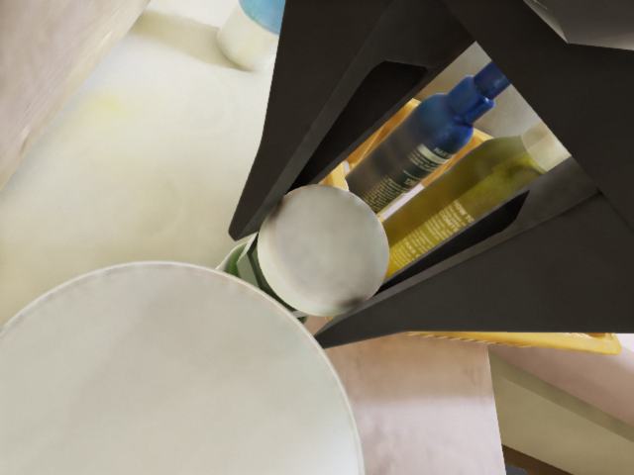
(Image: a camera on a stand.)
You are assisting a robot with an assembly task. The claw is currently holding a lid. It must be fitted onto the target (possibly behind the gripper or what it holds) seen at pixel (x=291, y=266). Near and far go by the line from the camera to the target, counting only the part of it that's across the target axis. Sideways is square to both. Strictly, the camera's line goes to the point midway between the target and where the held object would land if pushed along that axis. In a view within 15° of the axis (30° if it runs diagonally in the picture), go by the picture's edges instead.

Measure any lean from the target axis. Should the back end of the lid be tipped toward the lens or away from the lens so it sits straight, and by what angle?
Away from the lens, 16°
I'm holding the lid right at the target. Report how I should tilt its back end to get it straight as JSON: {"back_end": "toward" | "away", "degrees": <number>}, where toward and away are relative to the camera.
{"back_end": "away", "degrees": 16}
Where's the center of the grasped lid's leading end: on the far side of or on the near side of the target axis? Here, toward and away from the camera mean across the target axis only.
Near side
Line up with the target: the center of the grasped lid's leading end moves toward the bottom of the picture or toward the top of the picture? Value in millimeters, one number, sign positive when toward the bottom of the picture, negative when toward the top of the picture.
-2
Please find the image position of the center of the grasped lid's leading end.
[318, 254]
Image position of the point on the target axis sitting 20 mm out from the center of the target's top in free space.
[333, 228]
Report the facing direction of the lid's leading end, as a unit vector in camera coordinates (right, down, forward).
[-0.39, 0.38, 0.84]
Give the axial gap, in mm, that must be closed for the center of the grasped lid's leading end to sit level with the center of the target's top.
12 mm
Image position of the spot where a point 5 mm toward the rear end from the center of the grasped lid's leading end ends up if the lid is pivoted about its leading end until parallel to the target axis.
[329, 244]
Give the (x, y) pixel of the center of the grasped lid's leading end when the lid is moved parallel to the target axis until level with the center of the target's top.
[292, 276]
